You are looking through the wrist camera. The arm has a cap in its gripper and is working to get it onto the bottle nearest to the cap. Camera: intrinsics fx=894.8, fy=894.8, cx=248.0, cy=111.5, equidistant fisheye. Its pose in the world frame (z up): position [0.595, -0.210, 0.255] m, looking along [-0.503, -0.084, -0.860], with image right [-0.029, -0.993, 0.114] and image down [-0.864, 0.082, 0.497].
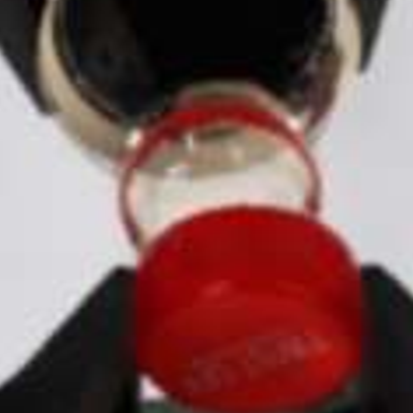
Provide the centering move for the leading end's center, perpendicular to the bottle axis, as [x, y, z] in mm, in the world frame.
[-0.1, 1.9, 0.0]
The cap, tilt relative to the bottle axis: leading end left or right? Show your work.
Leading end at (247, 283)
10 mm back along its center line: (248, 343)
If it were straight, that would be at (256, 335)
The difference has a component of 9.0 px left
At about 8.07 px/mm, that's 9.0 / 8.07 = 1.1 mm
Its tail end leans asin(1.1 / 10) = 6° that way, so its leading end points right
Answer: right
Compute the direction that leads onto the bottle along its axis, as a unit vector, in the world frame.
[0.00, 0.00, -1.00]
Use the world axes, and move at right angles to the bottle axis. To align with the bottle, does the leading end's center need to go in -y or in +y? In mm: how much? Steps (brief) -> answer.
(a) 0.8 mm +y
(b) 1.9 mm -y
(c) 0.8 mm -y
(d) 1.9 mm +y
Move right ≈ -1.9 mm, along [0.09, -1.00, 0.00]
Move away from the camera ≈ -0.1 mm, along [-1.00, -0.09, 0.00]
y: -1.9 × -1.0 + -0.1 × -0.09 = 1.9 mm
Answer: d
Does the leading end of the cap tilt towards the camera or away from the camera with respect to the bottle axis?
towards
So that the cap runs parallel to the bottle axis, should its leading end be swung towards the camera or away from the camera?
away
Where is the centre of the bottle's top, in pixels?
(228, 253)
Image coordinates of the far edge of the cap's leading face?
(259, 350)
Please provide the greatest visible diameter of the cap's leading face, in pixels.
224 px
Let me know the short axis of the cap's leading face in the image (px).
148 px
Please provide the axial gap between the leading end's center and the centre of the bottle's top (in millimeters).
6.6 mm
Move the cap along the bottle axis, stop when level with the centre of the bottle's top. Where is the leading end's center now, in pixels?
(242, 252)
